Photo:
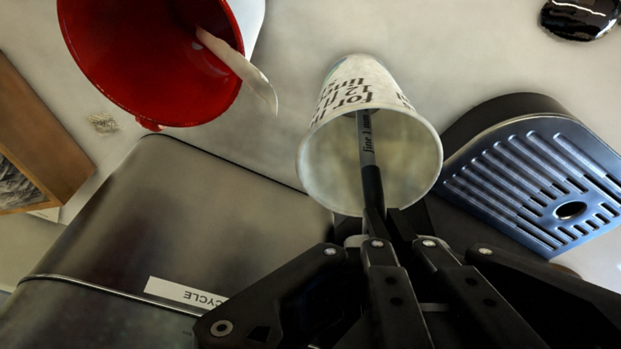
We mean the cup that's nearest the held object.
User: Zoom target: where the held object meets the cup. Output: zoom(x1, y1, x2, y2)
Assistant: zoom(260, 40, 560, 340)
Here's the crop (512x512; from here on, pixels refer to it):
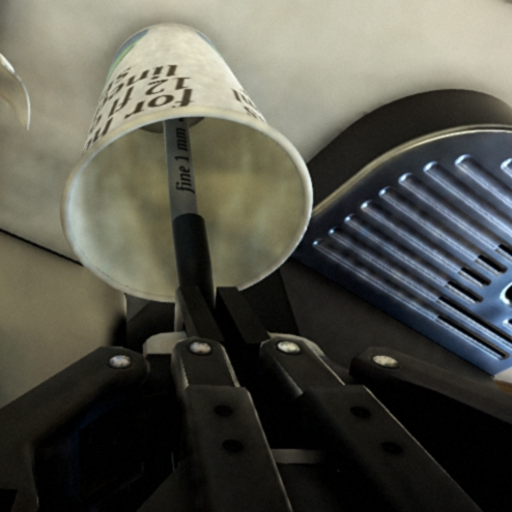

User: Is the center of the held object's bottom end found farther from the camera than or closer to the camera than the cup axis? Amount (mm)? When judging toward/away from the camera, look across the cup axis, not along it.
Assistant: 1 mm farther

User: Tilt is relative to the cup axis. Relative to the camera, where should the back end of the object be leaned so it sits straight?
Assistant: Toward the camera
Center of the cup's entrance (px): [183, 221]
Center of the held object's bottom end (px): [188, 224]
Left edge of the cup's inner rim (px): [70, 236]
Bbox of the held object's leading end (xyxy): [171, 213, 205, 235]
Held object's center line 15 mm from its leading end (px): [192, 257]
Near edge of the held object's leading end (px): [186, 213]
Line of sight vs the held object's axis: 48°
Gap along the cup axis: 1 mm
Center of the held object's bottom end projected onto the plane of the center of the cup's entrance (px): [187, 221]
